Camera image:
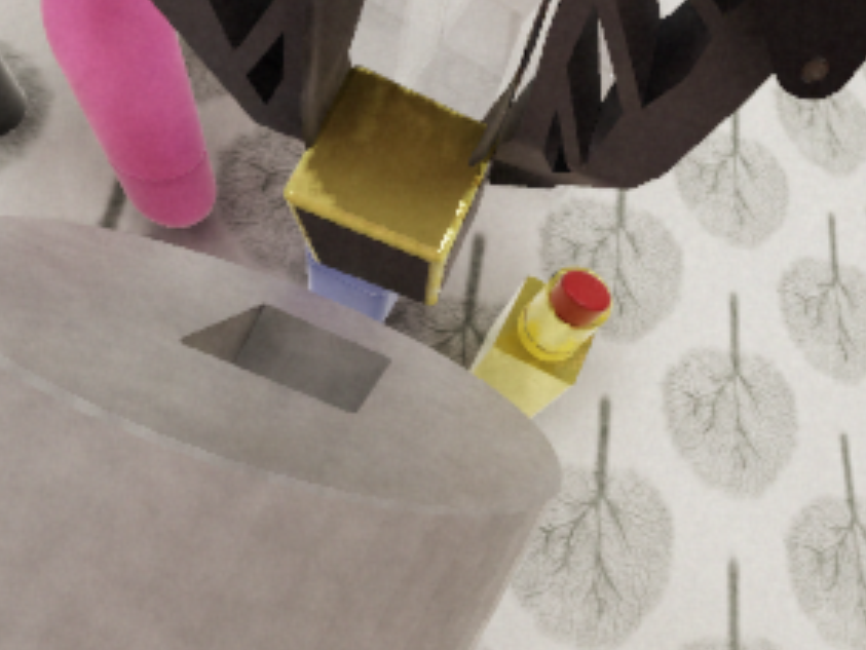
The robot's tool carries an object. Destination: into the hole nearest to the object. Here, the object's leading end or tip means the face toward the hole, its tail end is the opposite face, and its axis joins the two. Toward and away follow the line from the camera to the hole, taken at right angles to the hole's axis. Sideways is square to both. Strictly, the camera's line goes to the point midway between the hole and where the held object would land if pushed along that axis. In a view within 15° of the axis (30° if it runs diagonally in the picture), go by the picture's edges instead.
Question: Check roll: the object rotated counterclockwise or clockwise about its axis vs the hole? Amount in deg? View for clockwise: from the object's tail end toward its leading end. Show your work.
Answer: Across its leading end, its midline runs from [296, 233] to [437, 289]
Matched to the hole, that would run from [296, 232] to [437, 290]
So it's rolled about 2° clockwise
Answer: clockwise, 2°
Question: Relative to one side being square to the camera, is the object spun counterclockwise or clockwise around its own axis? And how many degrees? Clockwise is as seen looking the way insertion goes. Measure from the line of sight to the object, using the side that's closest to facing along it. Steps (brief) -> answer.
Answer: Across its leading end, its midline runs from [296, 233] to [437, 289]
Square to the camera, that would run from [296, 231] to [436, 291]
So it's rolled about 8° clockwise
Answer: clockwise, 8°
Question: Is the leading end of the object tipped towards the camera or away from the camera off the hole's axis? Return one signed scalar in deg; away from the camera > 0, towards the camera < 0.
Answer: -19
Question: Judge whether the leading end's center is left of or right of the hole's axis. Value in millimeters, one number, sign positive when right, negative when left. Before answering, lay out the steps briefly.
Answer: Leading end at [368, 262], hole at [304, 351]
Gap along the axis ≈ 16.3 mm
Pushed straight in, it lands at [318, 358]
Its miss has a component of 16.0 px right
Scale that way ≈ 7.26 px/mm
Offset = 16.0 / 7.26 = 2.2 mm
Answer: 2.2
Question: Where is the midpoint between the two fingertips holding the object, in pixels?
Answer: [403, 196]
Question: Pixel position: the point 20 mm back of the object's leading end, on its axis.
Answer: [423, 150]
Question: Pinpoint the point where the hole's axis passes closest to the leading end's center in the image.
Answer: [354, 255]
